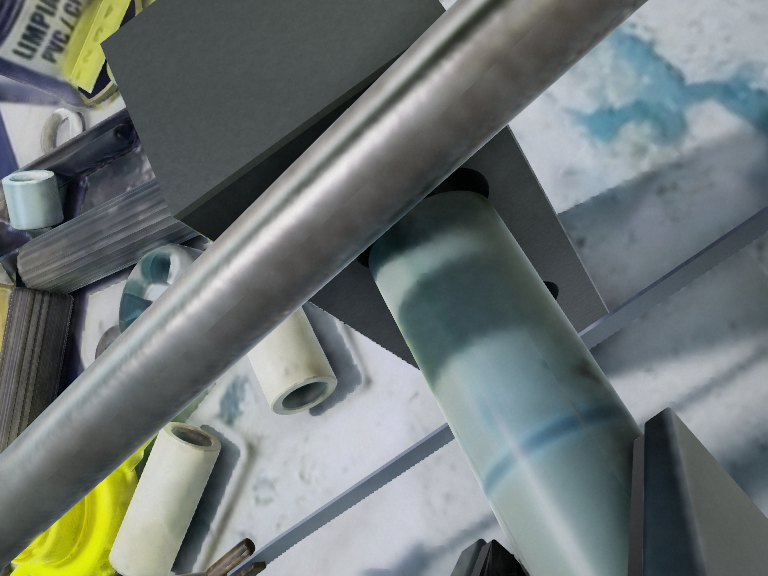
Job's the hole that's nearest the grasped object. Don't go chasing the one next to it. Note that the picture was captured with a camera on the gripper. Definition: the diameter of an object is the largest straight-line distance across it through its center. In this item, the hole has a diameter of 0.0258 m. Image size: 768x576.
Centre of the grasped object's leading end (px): (431, 240)
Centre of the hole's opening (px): (421, 221)
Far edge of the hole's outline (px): (439, 251)
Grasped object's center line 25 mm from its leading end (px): (497, 352)
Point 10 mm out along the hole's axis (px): (448, 266)
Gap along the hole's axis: 1.4 mm
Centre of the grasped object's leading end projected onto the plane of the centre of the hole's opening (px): (427, 233)
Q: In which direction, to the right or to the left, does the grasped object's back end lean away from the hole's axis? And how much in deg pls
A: 0°
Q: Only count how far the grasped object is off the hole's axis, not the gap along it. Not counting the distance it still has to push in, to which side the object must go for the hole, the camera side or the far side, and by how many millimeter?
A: To the camera side, 4.9 mm.
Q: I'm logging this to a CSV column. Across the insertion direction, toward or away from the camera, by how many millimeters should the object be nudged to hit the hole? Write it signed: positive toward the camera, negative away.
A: 4.9
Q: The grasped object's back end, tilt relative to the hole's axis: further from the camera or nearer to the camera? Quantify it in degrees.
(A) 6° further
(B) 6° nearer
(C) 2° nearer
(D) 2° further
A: B
